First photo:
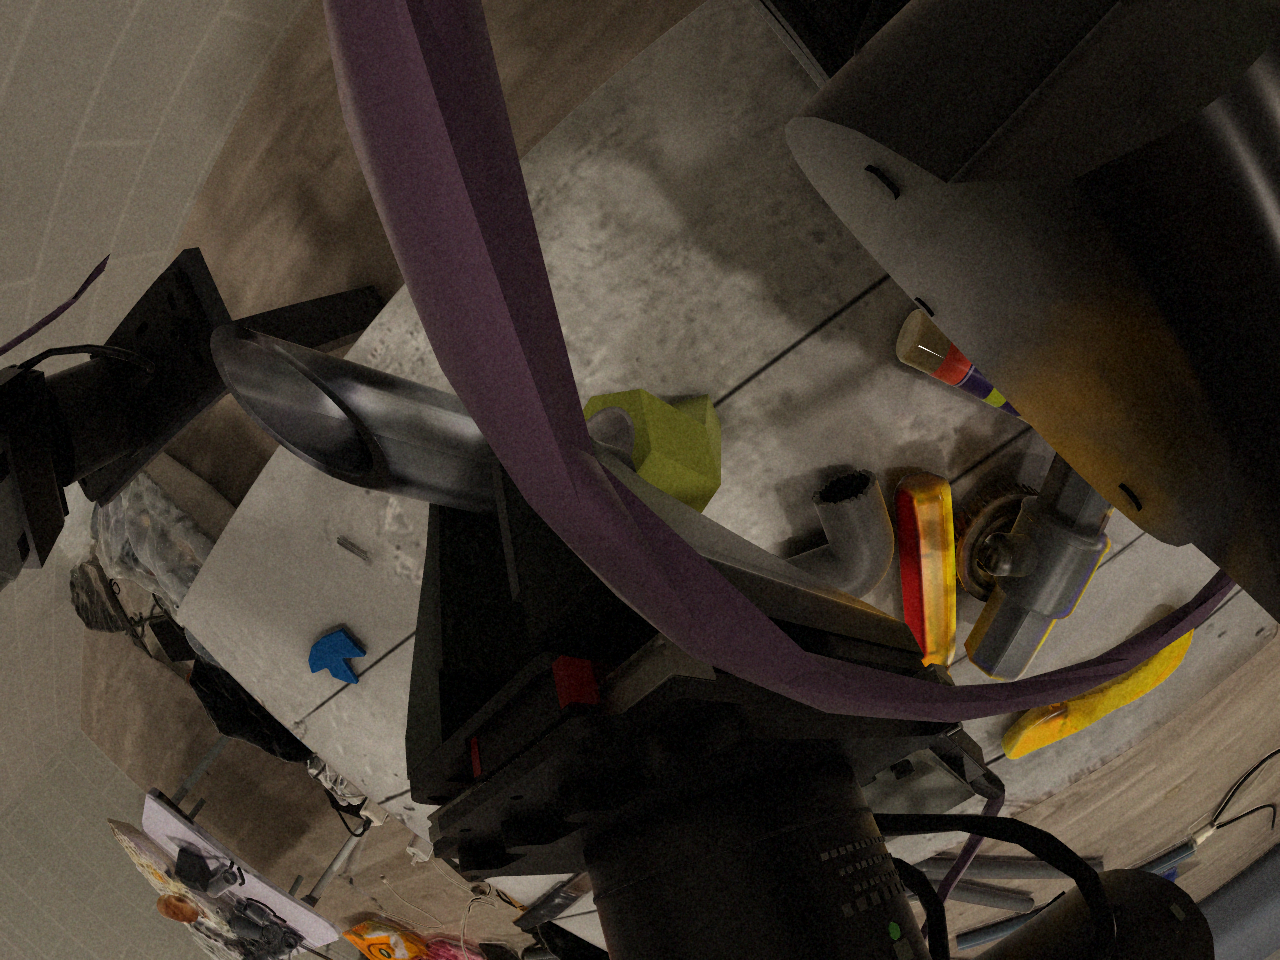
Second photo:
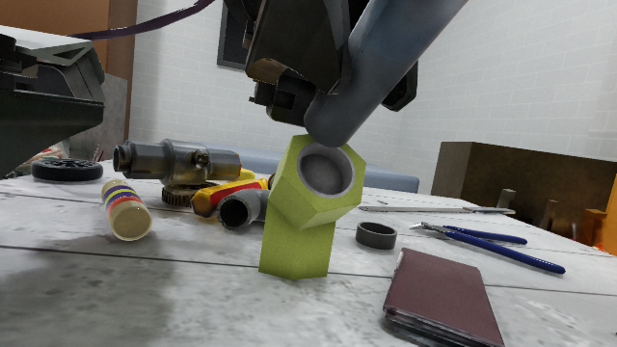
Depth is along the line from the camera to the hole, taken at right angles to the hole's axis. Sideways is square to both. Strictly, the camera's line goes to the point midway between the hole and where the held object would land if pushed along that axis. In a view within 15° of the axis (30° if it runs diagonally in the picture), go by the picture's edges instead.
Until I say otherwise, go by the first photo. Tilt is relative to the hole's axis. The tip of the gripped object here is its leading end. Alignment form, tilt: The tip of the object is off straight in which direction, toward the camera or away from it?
The tip is off straight by 1.9° away from the camera.
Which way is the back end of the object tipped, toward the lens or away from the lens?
Toward the lens
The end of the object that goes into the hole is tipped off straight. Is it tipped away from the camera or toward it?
away
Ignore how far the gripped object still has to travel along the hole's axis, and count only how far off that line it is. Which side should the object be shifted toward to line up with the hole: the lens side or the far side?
the far side
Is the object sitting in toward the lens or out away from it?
in
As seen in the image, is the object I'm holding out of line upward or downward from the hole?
downward
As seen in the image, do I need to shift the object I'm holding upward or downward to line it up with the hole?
upward
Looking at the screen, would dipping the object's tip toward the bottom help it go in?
Yes
